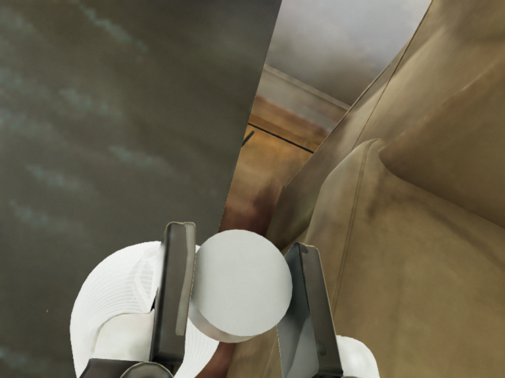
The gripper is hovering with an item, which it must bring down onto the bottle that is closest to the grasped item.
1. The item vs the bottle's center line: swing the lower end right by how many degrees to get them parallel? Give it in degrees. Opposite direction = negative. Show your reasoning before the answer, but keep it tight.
Lower end at [230, 290]
10 mm back along its center line: [240, 281]
If it were straight, that would be at [240, 281]
The difference has a component of 0.2 px left
At about 3.44 px/mm, that's 0.2 / 3.44 = 0.1 mm
Its top leans asin(0.1 / 10) = 1° that way, so its lower end points right
Answer: -1
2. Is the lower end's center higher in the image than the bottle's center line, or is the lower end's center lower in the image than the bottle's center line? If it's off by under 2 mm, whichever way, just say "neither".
Lower
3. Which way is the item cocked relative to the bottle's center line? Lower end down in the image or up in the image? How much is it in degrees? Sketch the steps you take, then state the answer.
Lower end at [230, 290]
10 mm back along its center line: [240, 281]
If it were straight, that would be at [240, 281]
The difference has a component of 0.3 px down in the image
At about 3.53 px/mm, that's 0.3 / 3.53 = 0.1 mm
Its top leans asin(0.1 / 10) = 1° that way, so its lower end points up in the image
Answer: Up, 1 deg
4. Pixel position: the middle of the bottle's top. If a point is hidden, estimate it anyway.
[177, 276]
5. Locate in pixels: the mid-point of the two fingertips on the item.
[238, 249]
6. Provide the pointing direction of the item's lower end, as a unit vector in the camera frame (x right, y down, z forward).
[-0.33, 0.45, 0.83]
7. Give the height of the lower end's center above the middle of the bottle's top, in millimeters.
2.8 mm
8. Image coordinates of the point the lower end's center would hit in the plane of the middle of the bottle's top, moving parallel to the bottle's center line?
[227, 292]
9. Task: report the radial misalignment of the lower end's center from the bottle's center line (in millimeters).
16.1 mm
